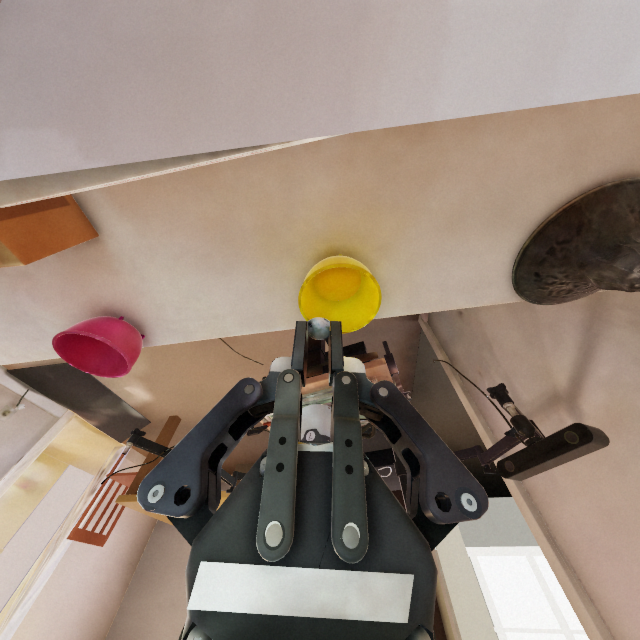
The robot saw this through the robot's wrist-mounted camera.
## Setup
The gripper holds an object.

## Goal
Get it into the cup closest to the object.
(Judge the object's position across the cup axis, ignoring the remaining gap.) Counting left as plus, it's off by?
14.7 mm
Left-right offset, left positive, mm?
14.7 mm
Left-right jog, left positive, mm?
-14.7 mm
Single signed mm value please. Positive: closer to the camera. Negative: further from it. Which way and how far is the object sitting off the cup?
-9.8
